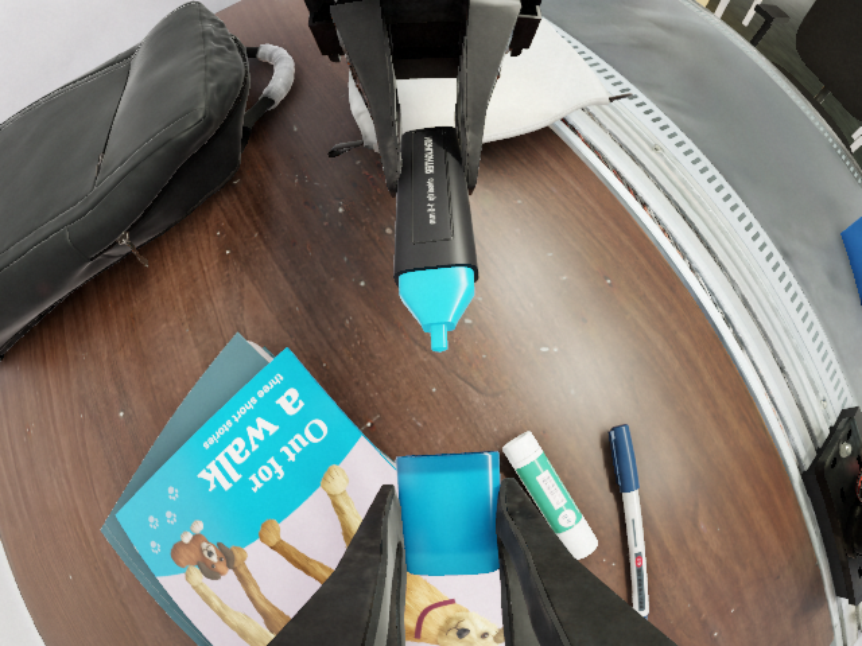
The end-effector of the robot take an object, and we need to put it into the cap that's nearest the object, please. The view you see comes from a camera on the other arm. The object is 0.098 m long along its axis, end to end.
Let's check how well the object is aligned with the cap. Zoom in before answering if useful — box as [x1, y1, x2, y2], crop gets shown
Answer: [290, 200, 620, 530]
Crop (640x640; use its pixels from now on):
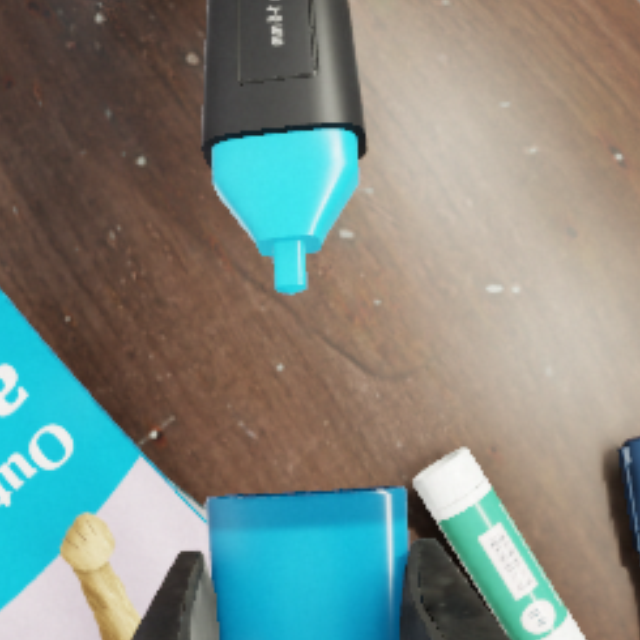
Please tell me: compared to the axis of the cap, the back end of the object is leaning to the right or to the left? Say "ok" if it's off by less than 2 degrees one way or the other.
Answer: ok
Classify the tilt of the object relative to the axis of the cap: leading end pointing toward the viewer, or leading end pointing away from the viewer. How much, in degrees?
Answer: 8 degrees toward
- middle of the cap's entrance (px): [306, 493]
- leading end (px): [291, 294]
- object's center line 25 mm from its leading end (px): [285, 152]
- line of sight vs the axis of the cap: 88 degrees
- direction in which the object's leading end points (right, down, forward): [0.03, 0.90, -0.43]
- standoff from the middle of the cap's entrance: 29 mm
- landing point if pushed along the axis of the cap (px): [302, 492]
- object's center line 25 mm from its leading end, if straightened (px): [282, 142]
